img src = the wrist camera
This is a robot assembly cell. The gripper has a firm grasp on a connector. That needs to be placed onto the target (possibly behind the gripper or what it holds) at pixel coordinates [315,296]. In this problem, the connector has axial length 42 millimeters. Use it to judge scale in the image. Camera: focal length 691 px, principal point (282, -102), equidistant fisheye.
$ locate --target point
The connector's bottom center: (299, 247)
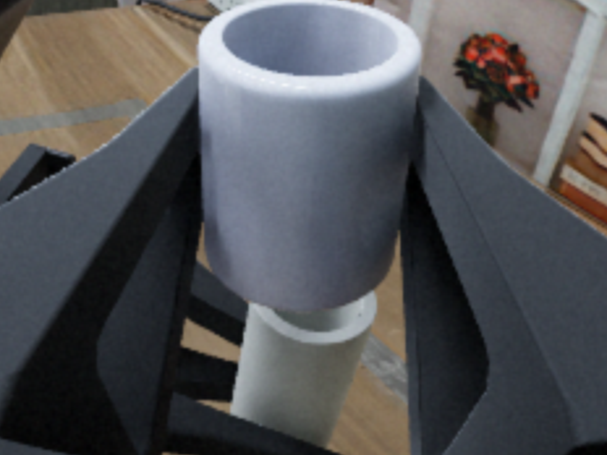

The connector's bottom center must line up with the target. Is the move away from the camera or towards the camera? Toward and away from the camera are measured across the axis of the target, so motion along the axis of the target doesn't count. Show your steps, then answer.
Bottom at (299, 247), target at (315, 296)
Gap along the axis ≈ 21.9 mm
Pushed straight on, it lands at (282, 325)
Its miss has a component of 35.1 px towards the camera
Scale that way ≈ 3.49 px/mm
Offset = 35.1 / 3.49 = 10.1 mm
Final answer: away
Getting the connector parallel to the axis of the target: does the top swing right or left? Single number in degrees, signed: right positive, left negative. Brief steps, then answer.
Bottom at (299, 247)
30 mm back along its center line: (307, 105)
If it were straight, that would be at (328, 107)
The difference has a component of 20.5 px left
At about 6.44 px/mm, that's 20.5 / 6.44 = 3.2 mm
Its top leans asin(3.2 / 30) = 6° that way, so its bottom points right
Final answer: 6
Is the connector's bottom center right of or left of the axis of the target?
left
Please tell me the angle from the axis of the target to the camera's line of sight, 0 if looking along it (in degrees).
44 degrees
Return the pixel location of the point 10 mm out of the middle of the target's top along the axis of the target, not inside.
(323, 263)
